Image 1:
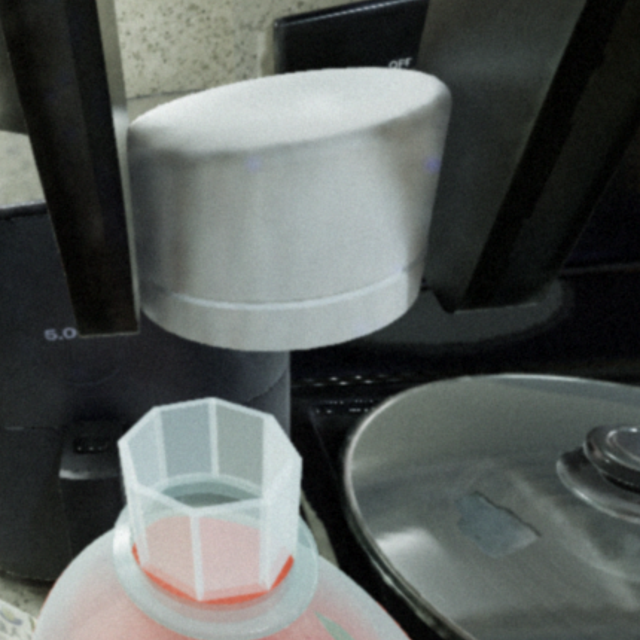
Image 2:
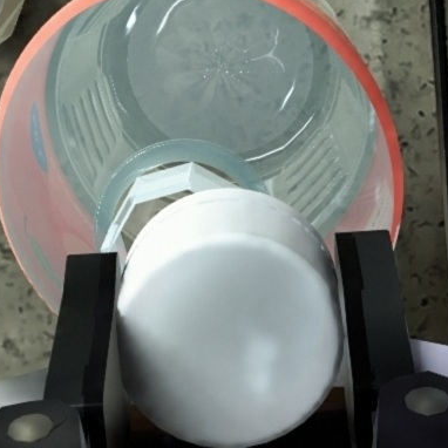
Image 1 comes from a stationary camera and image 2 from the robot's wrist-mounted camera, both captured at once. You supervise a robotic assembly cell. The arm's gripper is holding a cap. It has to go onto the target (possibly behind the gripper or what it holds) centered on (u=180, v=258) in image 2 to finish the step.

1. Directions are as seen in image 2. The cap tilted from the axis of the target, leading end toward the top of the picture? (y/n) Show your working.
Leading end at (229, 291)
20 mm back along its center line: (225, 343)
If it were straight, that would be at (228, 332)
The difference has a component of 11.4 px toward the bottom of the picture
At about 7.45 px/mm, that's 11.4 / 7.45 = 1.5 mm
Its tail end leans asin(1.5 / 20) = 4° that way, so its leading end points toward the top of the picture
So: yes
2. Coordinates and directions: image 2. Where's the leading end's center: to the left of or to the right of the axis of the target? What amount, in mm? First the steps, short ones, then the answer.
Leading end at (229, 291), target at (180, 258)
Gap along the axis ≈ 25.9 mm
Pushed straight on, it lands at (230, 249)
Its miss has a component of 50.7 px right
Scale that way ≈ 6.17 px/mm
Offset = 50.7 / 6.17 = 8.2 mm
So: right, 8.2 mm
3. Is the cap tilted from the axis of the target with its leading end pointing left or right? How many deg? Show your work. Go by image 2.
Leading end at (229, 291)
20 mm back along its center line: (225, 343)
If it were straight, that would be at (228, 332)
The difference has a component of 2.7 px left
At about 7.69 px/mm, that's 2.7 / 7.69 = 0.4 mm
Its tail end leans asin(0.4 / 20) = 1° that way, so its leading end points right
So: right, 1 degree
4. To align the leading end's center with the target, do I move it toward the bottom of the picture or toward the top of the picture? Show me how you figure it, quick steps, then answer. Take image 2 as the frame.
Leading end at (229, 291), target at (180, 258)
Gap along the axis ≈ 25.9 mm
Pushed straight on, it lands at (230, 249)
Its miss has a component of 9.4 px toward the top of the picture
Scale that way ≈ 6.03 px/mm
Offset = 9.4 / 6.03 = 1.6 mm
So: down
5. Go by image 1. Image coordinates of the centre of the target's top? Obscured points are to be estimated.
(204, 449)
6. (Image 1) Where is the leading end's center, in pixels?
(265, 279)
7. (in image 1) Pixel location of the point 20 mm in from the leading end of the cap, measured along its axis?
(265, 105)
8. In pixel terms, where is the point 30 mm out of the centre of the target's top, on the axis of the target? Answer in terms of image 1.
(193, 258)
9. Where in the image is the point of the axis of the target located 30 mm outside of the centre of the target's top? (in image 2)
(171, 309)
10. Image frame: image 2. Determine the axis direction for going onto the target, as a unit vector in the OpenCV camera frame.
[0.01, -0.14, 0.99]
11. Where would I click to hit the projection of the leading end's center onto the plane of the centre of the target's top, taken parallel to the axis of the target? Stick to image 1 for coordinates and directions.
(263, 443)
